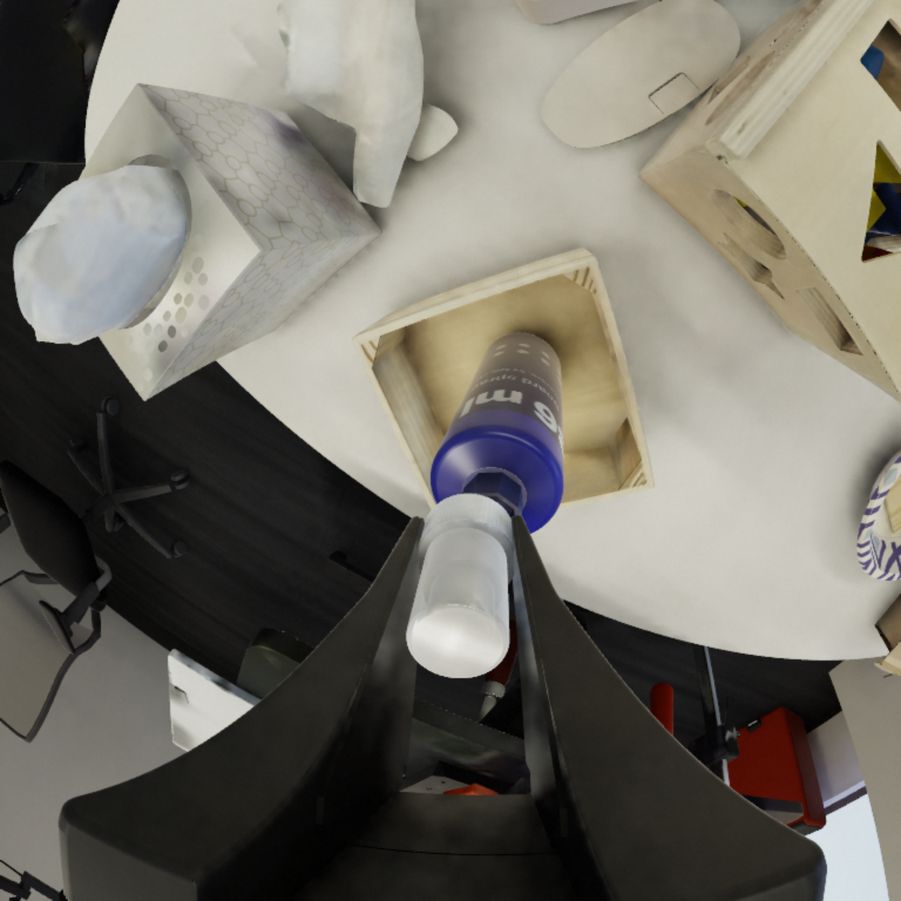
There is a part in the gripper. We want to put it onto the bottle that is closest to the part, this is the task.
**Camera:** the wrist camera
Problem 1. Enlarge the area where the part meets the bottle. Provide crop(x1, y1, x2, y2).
crop(230, 390, 620, 780)
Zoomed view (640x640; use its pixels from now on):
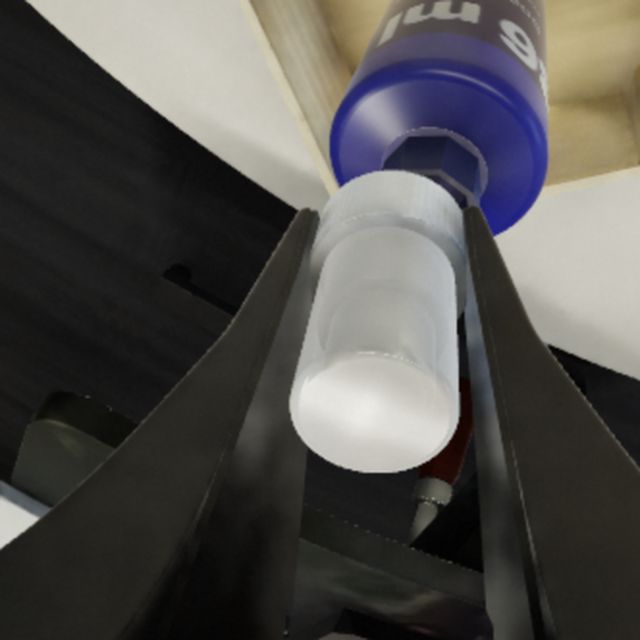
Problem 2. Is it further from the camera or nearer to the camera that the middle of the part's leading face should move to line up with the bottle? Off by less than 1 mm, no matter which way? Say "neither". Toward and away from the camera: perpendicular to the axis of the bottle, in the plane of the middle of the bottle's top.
further
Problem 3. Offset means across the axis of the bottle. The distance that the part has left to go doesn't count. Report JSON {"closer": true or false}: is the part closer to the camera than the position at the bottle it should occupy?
{"closer": true}
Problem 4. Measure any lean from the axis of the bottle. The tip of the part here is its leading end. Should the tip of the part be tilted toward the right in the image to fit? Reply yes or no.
yes
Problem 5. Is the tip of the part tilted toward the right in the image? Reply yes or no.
no
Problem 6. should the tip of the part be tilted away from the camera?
no
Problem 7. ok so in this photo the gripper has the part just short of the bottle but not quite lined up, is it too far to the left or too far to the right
too far to the left
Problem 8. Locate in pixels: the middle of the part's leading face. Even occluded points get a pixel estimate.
(392, 239)
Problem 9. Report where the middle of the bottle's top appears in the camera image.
(425, 212)
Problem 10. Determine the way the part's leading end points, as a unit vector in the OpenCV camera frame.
[0.08, -0.29, 0.95]
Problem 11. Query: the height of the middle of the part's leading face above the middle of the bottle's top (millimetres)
17.1
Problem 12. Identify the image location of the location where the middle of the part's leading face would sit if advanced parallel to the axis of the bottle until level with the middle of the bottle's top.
(406, 187)
